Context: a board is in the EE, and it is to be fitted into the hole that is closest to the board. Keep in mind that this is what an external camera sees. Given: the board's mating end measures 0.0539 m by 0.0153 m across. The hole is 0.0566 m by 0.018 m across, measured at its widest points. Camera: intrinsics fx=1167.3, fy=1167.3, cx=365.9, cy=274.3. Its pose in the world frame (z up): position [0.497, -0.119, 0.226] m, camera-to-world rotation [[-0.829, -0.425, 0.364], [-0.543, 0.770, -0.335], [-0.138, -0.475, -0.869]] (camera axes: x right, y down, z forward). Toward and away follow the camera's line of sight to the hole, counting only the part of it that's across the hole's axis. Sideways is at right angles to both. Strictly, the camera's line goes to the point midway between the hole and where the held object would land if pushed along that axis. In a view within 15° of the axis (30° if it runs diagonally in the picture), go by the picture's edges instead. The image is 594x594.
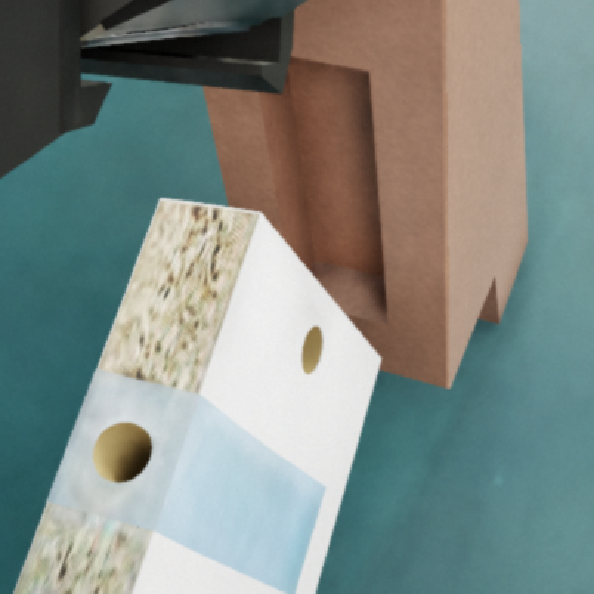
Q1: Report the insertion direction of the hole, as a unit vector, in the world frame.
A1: [0.23, -0.95, -0.22]
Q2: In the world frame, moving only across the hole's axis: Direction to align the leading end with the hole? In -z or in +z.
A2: +z
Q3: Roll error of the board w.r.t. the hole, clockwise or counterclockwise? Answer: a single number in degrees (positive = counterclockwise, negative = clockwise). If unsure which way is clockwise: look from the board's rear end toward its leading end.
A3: 8
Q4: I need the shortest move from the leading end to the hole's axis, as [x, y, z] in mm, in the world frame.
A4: [0.2, -0.2, 0.9]
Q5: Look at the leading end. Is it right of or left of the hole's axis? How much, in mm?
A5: 0.5 mm right
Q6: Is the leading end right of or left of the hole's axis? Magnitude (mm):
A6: 0.5 mm right
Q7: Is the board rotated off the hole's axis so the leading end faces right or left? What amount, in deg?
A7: 10° left
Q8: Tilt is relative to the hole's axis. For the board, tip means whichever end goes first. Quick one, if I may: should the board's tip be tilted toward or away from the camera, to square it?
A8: Away
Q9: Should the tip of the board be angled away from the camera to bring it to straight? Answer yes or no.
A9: yes
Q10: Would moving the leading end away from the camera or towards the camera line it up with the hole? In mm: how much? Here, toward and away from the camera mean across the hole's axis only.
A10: 0.8 mm towards
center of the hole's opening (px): [326, 200]
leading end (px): [284, 286]
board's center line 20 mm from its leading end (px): [243, 412]
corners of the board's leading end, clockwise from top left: [159, 197], [261, 210], [382, 357], [300, 342]
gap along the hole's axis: 17.8 mm
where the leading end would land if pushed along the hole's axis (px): [328, 205]
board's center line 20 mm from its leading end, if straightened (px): [227, 391]
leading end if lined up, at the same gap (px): [282, 282]
